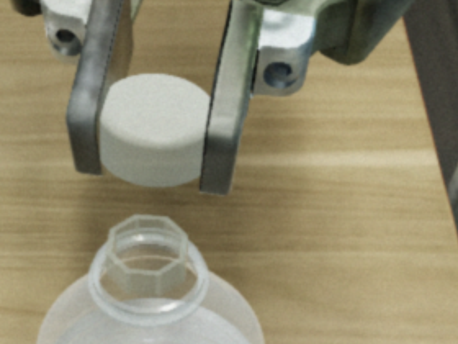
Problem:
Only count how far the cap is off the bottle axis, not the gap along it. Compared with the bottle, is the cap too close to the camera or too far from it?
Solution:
Too far

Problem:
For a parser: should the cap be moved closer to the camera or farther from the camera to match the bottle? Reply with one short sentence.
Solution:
It should be moved closer to the camera.

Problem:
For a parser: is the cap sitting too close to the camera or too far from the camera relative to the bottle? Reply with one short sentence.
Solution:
It is too far from the camera.

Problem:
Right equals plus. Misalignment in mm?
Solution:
2.4 mm

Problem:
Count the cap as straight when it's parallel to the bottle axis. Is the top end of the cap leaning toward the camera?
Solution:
No

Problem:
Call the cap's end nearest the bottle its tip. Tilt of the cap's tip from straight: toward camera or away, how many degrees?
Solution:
Toward, 4°

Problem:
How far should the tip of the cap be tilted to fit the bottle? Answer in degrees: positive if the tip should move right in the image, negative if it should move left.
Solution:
+3°

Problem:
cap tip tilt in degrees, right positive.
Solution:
-3

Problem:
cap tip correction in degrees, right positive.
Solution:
3
